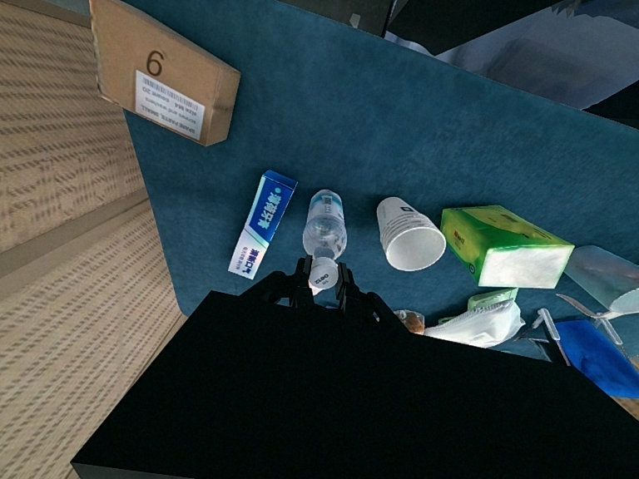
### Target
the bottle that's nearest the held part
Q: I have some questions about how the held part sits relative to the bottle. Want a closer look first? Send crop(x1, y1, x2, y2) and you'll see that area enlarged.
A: crop(280, 220, 380, 320)
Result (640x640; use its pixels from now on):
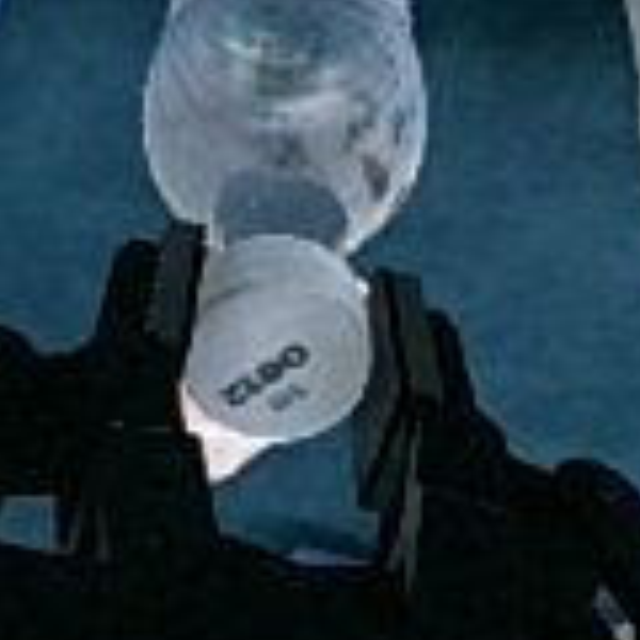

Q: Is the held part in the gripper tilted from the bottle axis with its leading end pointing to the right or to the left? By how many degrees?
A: Left, 1 degree

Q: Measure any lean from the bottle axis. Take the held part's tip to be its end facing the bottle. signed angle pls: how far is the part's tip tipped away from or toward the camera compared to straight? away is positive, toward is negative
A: +11°

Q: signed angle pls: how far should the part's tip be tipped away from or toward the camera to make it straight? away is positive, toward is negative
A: -11°

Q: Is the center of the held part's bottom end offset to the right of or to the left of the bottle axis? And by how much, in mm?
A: Left, 0.3 mm

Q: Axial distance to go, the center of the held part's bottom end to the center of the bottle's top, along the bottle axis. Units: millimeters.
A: 8.6 mm

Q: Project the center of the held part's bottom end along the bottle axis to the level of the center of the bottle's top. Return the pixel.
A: [276, 276]
